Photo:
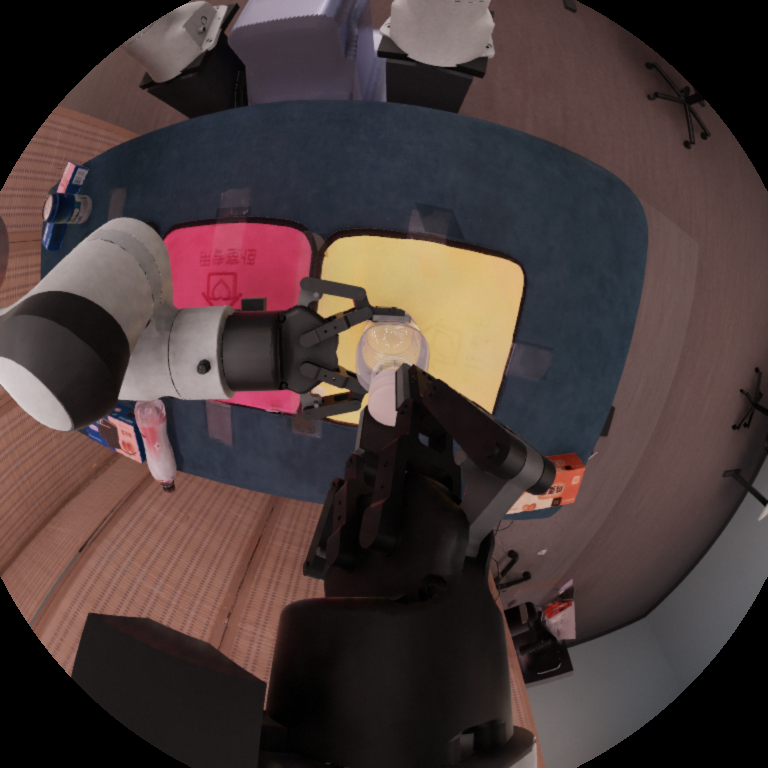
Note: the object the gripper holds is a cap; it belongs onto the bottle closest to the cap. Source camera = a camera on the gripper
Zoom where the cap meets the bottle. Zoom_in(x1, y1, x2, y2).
zoom_in(340, 330, 440, 430)
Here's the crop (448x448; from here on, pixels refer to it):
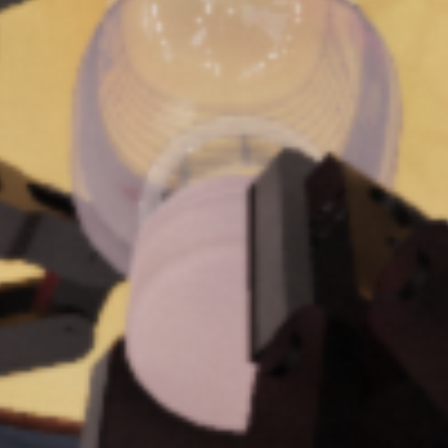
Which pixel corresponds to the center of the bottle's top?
x=242, y=246
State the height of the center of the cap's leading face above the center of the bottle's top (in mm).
9.8 mm
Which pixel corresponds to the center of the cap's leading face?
x=246, y=269
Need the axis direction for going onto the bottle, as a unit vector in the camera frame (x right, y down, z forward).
[0.02, -0.34, 0.94]
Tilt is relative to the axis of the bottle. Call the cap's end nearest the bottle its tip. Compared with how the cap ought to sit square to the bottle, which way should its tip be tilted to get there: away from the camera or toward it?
Away from the camera
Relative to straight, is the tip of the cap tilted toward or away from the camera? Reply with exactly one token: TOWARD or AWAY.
TOWARD
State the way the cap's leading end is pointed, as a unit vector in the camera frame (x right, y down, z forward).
[0.04, -0.58, 0.81]
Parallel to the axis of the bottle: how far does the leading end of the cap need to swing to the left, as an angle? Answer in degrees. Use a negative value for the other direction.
2
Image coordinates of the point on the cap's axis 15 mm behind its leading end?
x=245, y=338
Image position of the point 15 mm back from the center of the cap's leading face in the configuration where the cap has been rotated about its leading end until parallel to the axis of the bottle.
x=248, y=311
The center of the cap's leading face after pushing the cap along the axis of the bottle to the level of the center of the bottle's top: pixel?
x=245, y=245
